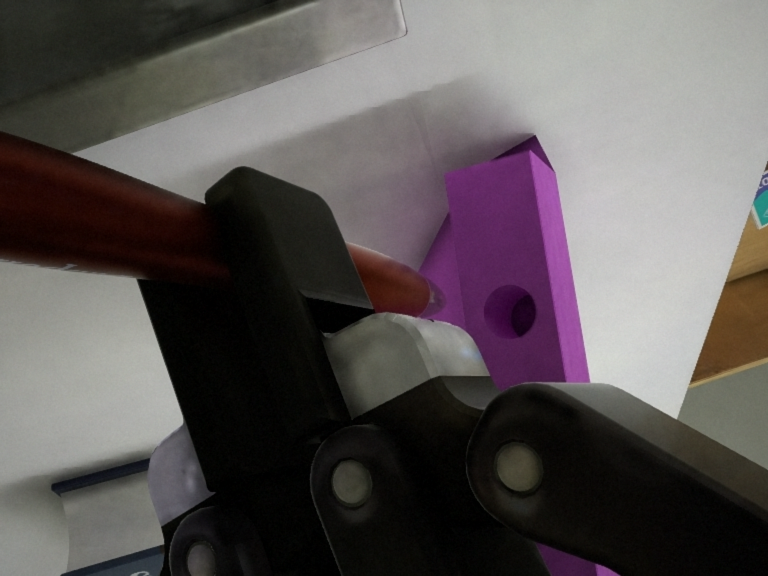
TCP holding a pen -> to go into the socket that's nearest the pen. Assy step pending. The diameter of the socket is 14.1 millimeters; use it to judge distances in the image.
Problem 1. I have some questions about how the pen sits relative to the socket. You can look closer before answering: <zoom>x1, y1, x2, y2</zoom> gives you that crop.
<zoom>330, 210, 570, 450</zoom>
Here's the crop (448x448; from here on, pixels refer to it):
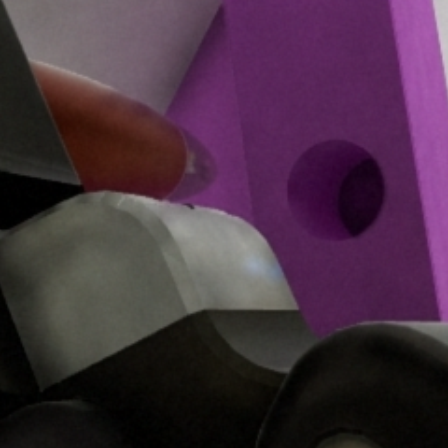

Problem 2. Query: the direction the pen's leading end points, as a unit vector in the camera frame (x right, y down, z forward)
[0.47, 0.12, 0.88]

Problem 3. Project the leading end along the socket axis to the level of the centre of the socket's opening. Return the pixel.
(294, 192)

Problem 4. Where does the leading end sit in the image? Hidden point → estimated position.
(204, 172)

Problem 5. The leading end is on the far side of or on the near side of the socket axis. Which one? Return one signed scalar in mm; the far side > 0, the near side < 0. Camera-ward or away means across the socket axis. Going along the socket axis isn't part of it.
+6

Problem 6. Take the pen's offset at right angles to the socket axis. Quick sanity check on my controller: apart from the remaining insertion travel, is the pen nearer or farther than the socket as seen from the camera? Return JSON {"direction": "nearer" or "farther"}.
{"direction": "farther"}

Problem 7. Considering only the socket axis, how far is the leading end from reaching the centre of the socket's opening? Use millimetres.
32 mm

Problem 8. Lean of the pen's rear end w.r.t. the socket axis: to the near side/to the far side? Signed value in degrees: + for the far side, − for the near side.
+1

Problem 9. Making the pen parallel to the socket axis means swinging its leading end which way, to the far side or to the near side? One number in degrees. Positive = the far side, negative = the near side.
+1

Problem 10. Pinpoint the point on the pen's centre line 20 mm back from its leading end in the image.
(129, 153)

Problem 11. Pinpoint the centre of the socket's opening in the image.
(334, 190)

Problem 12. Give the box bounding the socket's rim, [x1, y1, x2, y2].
[287, 139, 384, 240]

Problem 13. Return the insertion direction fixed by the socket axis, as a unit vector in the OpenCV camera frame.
[0.46, 0.10, 0.88]

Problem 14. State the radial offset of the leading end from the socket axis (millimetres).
6
